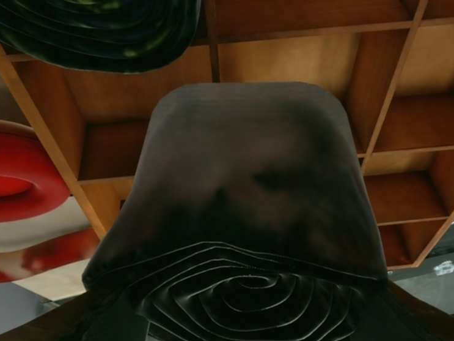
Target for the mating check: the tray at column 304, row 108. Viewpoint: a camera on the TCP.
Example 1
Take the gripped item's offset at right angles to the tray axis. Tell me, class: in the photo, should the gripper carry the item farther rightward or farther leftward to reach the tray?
It should carry it farther rightward.
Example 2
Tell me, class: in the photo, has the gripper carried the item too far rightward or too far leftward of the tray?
It has carried it too far leftward.
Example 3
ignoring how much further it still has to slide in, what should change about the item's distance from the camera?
make it farther
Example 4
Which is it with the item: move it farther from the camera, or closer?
Move it farther from the camera, 11 mm.
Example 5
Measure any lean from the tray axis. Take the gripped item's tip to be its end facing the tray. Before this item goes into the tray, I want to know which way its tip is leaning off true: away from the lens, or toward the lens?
Away from the lens
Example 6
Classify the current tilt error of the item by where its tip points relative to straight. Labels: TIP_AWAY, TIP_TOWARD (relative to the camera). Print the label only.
TIP_AWAY
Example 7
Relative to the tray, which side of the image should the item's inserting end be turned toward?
Left
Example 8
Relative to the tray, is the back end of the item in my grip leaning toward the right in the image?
No
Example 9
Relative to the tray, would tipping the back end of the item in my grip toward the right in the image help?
Yes
